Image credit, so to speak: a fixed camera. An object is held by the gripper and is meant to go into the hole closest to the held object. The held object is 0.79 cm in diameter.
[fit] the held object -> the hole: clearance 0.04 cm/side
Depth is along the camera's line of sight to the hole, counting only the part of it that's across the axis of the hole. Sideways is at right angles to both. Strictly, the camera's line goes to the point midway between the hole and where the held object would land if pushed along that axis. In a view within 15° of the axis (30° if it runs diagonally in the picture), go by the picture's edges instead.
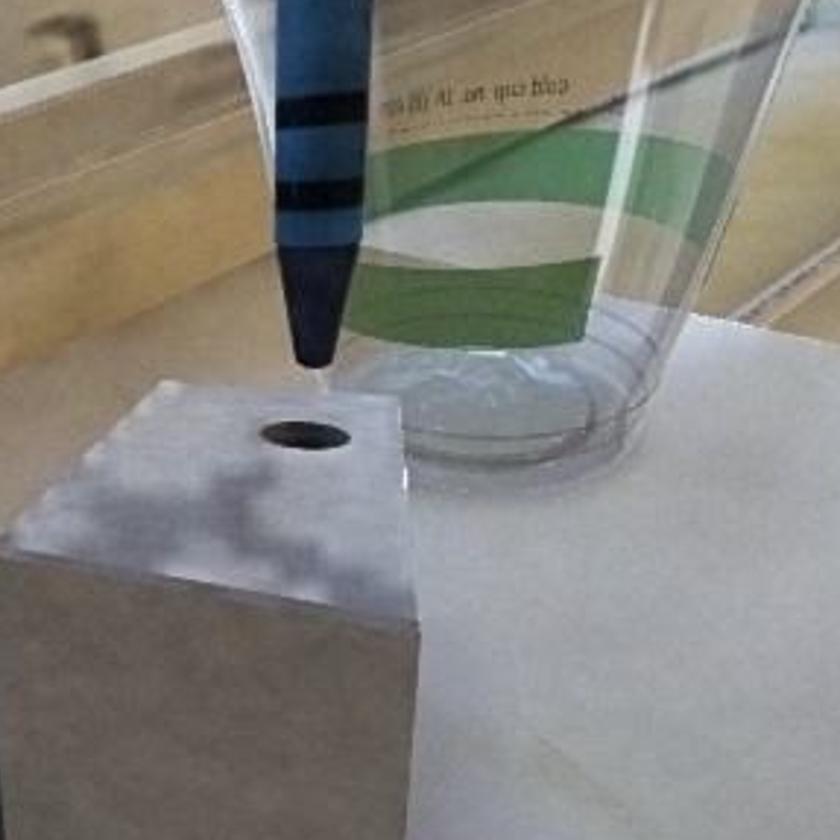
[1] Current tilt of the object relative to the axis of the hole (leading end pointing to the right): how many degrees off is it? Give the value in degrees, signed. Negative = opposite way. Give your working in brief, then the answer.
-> Leading end at (314, 364)
30 mm back along its center line: (322, 40)
If it were straight, that would be at (326, 43)
The difference has a component of 3.9 px to the left
At about 12.19 px/mm, that's 3.9 / 12.19 = 0.3 mm
Its rear end leans asin(0.3 / 30) = 1° that way, so its leading end points to the right
=> 1
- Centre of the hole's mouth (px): (304, 434)
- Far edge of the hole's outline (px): (304, 421)
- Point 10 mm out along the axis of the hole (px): (307, 338)
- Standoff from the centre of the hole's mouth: 7.2 mm
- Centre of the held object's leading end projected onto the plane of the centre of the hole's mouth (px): (311, 432)
